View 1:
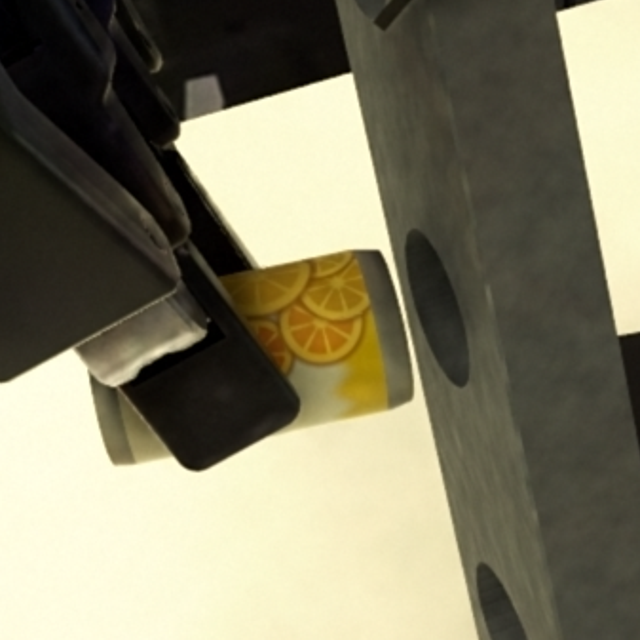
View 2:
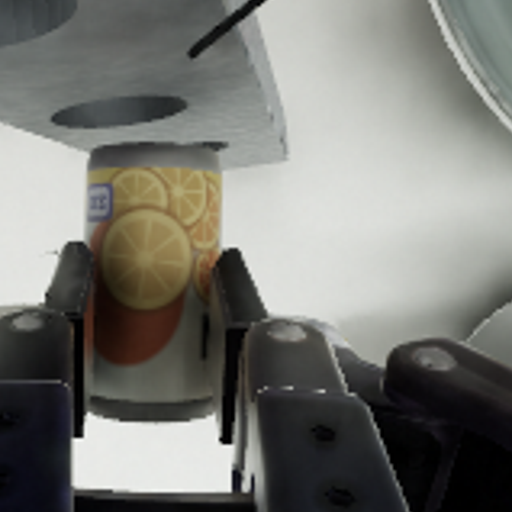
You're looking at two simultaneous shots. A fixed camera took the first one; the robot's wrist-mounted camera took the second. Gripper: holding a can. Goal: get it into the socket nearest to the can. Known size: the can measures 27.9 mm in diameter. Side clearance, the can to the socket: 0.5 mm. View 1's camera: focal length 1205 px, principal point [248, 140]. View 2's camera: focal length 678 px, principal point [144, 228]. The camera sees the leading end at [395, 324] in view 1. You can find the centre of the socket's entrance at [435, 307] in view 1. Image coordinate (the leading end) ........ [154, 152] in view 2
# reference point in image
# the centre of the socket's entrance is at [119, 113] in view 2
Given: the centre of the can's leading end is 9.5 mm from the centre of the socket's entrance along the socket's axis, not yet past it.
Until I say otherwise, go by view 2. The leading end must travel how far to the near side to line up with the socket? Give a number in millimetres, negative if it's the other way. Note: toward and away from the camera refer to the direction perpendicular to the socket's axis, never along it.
-3.4
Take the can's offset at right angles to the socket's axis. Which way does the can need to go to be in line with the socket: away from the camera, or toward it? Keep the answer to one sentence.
It needs to go away from the camera.
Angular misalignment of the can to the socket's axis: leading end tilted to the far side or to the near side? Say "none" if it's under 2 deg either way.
none
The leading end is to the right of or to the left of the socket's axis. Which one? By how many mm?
6.1 mm right
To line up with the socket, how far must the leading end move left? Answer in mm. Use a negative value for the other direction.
+6.1
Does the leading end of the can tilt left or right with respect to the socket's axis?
Right
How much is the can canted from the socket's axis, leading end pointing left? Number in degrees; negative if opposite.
-8
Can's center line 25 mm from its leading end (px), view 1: [251, 354]
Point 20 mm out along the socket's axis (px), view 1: [329, 339]
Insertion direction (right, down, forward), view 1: [0.95, -0.26, 0.15]
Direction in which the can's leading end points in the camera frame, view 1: [0.98, -0.20, 0.03]
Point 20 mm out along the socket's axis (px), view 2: [130, 208]
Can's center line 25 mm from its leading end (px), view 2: [151, 276]
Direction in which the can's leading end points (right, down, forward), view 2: [0.02, -1.00, 0.05]
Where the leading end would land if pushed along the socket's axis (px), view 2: [148, 106]
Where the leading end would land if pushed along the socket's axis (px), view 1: [447, 308]
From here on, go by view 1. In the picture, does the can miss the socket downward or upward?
It misses downward in the picture.
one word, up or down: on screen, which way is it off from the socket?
down
